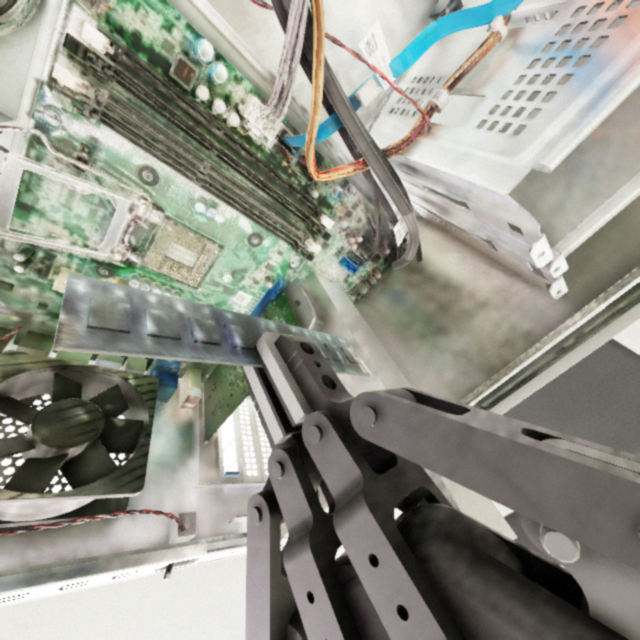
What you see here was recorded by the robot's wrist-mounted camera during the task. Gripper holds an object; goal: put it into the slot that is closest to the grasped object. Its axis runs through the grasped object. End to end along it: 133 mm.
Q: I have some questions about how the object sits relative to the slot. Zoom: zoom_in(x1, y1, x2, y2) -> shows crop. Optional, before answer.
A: zoom_in(180, 210, 430, 460)
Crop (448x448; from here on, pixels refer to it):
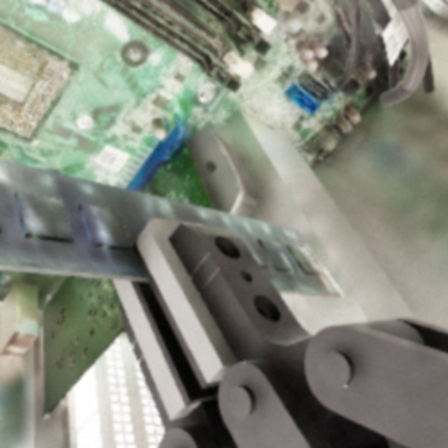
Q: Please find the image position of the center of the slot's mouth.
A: (302, 305)
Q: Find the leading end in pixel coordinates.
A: (318, 262)
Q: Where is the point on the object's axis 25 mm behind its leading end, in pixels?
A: (270, 254)
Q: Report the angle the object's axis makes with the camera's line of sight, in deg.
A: 36°
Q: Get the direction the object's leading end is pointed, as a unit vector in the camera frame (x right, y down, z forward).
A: [0.68, 0.19, 0.71]
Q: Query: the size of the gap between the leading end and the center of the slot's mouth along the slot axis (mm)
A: 5.0 mm
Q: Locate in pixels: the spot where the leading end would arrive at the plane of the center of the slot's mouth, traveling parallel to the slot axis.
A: (327, 265)
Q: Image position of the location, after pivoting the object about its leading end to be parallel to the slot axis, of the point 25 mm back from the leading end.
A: (267, 241)
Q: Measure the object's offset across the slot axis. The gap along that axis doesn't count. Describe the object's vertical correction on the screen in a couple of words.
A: Move it down
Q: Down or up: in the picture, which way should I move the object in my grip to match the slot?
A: down
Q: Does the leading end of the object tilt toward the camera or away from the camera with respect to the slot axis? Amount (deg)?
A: Away, 7°
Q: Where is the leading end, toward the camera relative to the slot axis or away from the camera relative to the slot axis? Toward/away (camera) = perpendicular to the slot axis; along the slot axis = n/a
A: Toward
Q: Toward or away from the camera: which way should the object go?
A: Away from the camera
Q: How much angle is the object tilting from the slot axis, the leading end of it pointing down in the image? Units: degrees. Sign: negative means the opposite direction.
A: -8
